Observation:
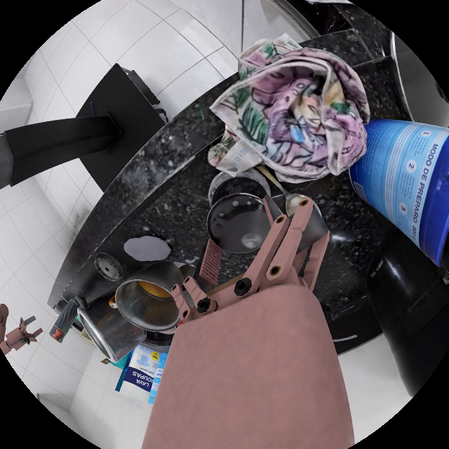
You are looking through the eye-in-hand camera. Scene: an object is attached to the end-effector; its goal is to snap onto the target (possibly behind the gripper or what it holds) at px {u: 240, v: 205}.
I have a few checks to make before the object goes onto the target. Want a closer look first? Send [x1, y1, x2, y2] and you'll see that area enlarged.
[190, 160, 300, 270]
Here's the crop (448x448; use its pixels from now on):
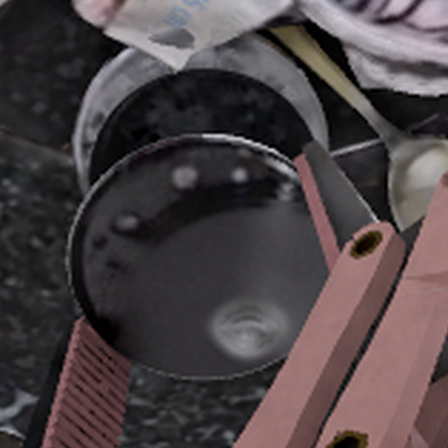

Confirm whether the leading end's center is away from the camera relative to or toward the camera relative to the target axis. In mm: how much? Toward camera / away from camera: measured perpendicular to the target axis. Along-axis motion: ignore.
away, 6 mm

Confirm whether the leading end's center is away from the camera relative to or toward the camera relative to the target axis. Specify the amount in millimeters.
away, 6 mm

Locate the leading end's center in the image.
(205, 263)

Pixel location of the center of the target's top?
(205, 186)

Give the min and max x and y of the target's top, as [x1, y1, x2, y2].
[89, 74, 321, 286]

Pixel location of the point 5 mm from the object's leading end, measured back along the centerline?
(205, 273)

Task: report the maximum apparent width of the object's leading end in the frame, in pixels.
271 px

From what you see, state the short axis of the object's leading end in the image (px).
238 px

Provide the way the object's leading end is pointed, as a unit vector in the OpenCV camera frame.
[0.06, -0.49, 0.87]

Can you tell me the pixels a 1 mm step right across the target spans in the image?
3.4

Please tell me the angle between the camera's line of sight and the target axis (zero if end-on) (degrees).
24°

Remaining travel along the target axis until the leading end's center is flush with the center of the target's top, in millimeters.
34 mm

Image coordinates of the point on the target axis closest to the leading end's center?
(205, 242)

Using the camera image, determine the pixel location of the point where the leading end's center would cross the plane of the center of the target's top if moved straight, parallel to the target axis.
(205, 206)

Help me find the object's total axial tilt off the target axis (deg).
1°
